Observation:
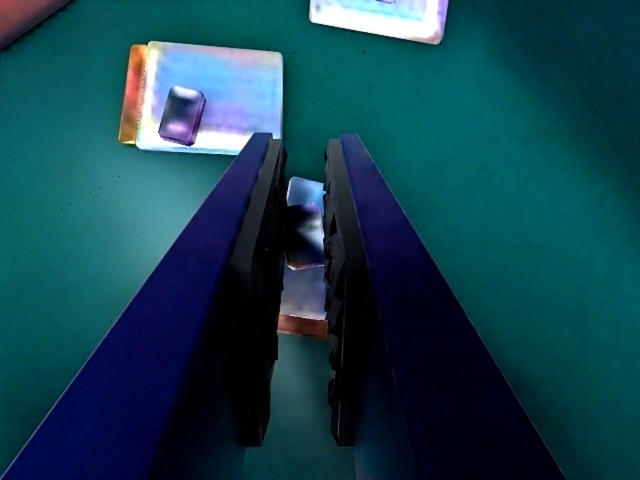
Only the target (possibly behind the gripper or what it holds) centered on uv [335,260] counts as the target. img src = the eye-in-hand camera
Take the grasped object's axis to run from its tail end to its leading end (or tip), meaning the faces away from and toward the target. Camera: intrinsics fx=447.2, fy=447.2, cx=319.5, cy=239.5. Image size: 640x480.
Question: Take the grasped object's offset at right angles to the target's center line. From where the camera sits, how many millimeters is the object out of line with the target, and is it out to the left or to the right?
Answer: 8.2 mm, to the left

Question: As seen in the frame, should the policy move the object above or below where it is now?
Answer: Below
